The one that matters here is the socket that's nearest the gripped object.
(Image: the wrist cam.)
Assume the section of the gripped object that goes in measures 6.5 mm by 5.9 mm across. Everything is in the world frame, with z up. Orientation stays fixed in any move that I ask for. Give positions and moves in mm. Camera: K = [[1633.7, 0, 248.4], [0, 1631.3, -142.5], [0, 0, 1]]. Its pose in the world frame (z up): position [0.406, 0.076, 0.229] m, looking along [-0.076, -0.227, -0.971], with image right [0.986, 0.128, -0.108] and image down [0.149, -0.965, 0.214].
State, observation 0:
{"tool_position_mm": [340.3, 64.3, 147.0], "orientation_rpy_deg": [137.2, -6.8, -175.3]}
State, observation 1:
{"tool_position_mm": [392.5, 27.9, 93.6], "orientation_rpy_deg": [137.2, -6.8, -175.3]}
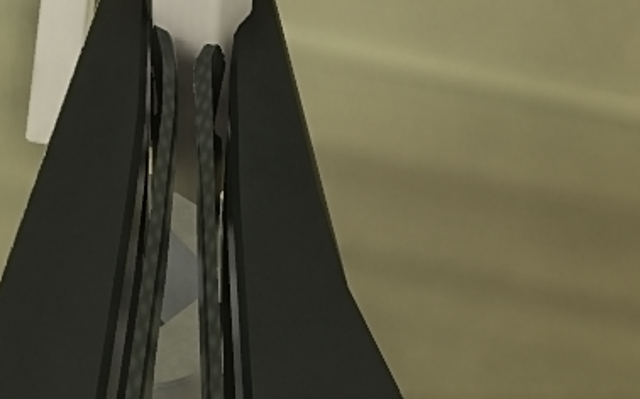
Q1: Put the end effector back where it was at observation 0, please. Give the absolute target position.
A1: [340.3, 64.3, 147.0]
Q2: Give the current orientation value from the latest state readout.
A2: [137.2, -6.8, -175.3]
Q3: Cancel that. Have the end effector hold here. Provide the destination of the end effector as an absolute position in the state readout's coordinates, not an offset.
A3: [392.5, 27.9, 93.6]
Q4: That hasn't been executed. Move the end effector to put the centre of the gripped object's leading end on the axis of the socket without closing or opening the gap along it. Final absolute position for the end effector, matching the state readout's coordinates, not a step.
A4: [386.6, 30.7, 89.2]
